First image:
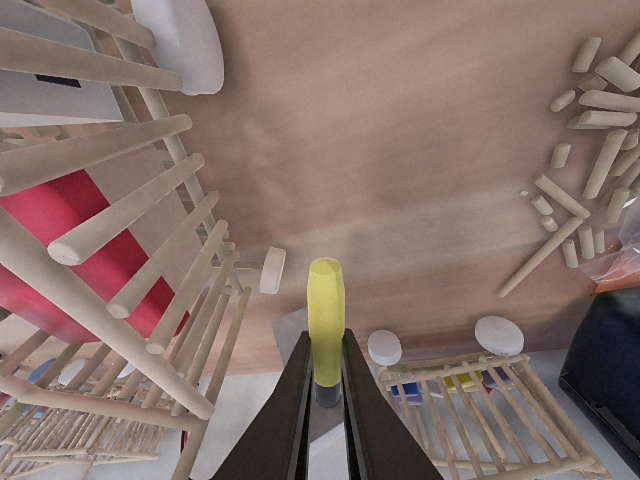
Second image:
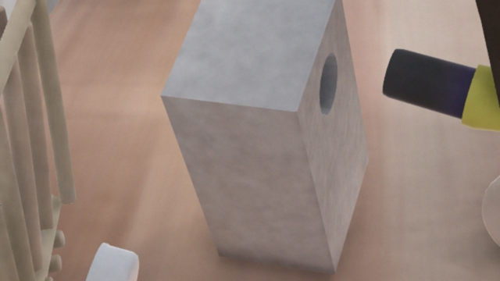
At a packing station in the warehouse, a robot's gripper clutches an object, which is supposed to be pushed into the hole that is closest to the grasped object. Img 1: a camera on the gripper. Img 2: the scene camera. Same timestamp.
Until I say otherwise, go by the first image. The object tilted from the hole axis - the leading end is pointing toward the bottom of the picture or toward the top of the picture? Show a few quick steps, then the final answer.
Leading end at [327, 392]
50 mm back along its center line: [324, 332]
If it were straight, that would be at [322, 351]
The difference has a component of 20.1 px toward the top of the picture
At about 2.38 px/mm, that's 20.1 / 2.38 = 8.4 mm
Its rear end leans asin(8.4 / 50) = 10° that way, so its leading end points toward the bottom of the picture
=> down
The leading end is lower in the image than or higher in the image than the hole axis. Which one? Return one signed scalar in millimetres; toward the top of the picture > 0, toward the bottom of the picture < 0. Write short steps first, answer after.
Leading end at [327, 392], hole at [327, 390]
Gap along the axis ≈ 17.7 mm
Pushed straight in, it lands at [328, 402]
Its miss has a component of 12.1 px toward the bottom of the picture
Scale that way ≈ 1.96 px/mm
Offset = 12.1 / 1.96 = 6.2 mm
=> -6.2
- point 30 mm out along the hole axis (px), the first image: [325, 371]
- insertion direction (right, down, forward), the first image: [0.06, 0.79, 0.61]
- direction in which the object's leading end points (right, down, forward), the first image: [0.04, 0.88, 0.47]
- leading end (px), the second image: [389, 71]
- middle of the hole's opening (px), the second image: [328, 84]
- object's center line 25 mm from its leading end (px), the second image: [478, 96]
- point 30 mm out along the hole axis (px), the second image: [433, 96]
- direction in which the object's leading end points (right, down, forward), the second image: [-0.93, -0.28, 0.25]
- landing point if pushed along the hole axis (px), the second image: [328, 64]
